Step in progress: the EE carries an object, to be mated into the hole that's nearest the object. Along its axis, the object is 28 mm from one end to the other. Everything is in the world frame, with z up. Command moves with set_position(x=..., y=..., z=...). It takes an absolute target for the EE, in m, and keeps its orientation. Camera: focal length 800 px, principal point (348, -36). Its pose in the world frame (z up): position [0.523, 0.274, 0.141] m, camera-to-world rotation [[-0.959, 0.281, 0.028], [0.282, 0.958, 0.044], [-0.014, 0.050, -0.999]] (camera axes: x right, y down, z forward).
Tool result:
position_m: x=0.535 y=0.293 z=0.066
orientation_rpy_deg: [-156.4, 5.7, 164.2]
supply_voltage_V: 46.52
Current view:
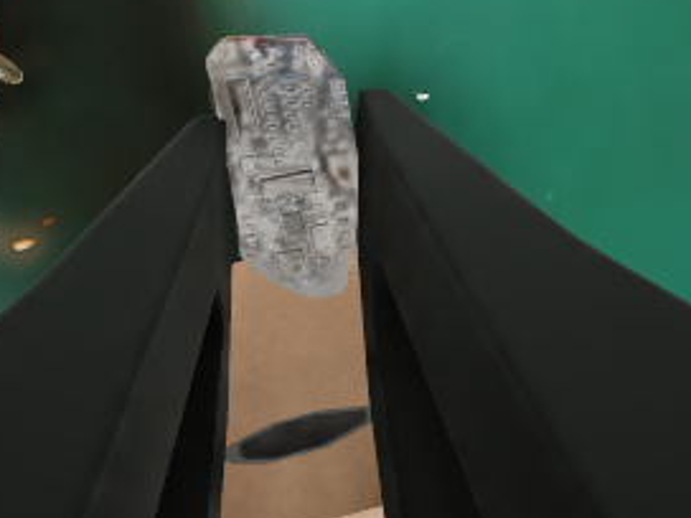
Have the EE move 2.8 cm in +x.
set_position(x=0.563, y=0.293, z=0.066)

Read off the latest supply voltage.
46.52 V

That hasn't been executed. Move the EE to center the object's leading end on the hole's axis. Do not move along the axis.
set_position(x=0.543, y=0.292, z=0.063)
